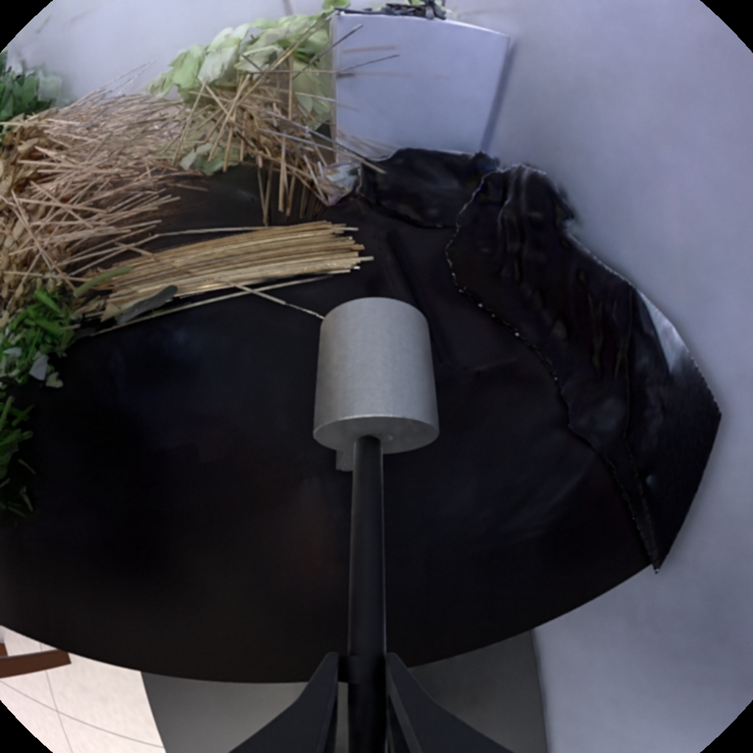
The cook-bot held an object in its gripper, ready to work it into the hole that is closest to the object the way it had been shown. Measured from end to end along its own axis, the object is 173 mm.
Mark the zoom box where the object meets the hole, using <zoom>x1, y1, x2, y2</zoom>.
<zoom>310, 380, 470, 540</zoom>
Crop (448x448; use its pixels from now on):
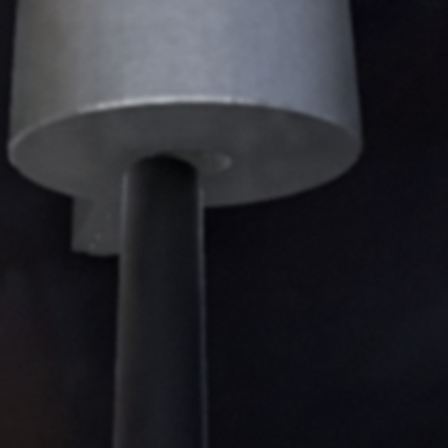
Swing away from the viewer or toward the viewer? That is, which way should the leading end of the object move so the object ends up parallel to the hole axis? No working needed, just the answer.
Toward
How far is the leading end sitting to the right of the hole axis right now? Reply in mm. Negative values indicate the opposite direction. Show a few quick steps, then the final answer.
Leading end at (162, 178), hole at (185, 163)
Gap along the axis ≈ 2.4 mm
Pushed straight in, it lands at (162, 164)
Its miss has a component of 23.4 px to the left
Scale that way ≈ 6.2 px/mm
Offset = 23.4 / 6.2 = 3.8 mm
Answer: -3.8
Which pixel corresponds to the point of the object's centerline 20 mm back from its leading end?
(160, 286)
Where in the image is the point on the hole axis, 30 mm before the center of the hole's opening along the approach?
(189, 348)
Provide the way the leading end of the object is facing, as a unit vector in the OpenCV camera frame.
[0.00, -0.68, 0.73]
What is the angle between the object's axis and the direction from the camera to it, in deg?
54°
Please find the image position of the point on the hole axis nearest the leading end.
(186, 177)
